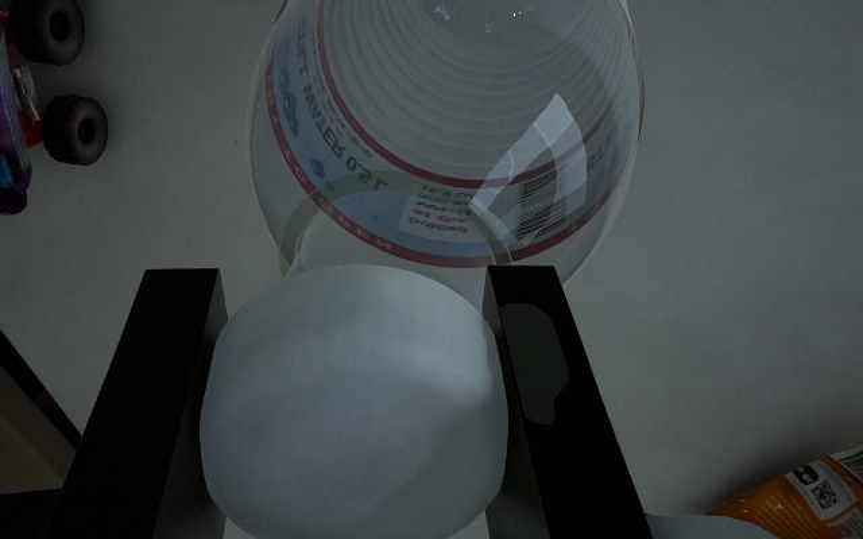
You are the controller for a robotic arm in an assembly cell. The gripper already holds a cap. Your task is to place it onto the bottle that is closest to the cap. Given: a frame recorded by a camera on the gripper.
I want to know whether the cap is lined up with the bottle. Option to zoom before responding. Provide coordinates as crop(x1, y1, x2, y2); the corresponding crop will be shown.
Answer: crop(150, 109, 580, 539)
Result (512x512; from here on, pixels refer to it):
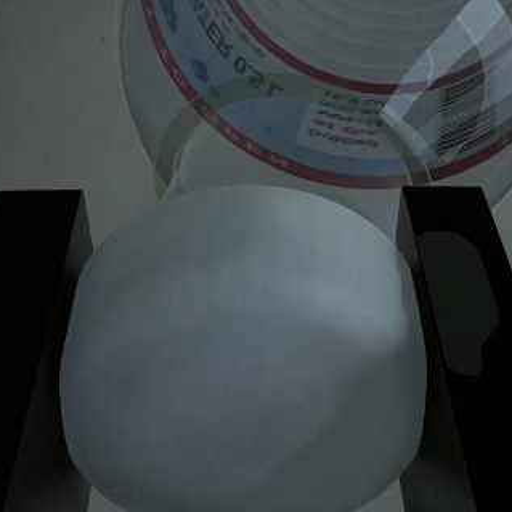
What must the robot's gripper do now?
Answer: Tilt the cap's rear end 12° left and 5° farther from the camera, pivoting on its leading end. Then push it straight on.
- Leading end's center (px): [249, 322]
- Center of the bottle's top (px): [268, 270]
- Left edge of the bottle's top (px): [146, 230]
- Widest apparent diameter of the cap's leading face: 345 px
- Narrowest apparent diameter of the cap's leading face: 255 px
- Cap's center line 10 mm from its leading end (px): [247, 416]
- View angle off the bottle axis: 43°
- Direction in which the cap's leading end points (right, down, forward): [-0.07, -0.57, 0.82]
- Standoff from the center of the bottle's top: 6.2 mm
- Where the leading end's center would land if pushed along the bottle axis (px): [265, 273]
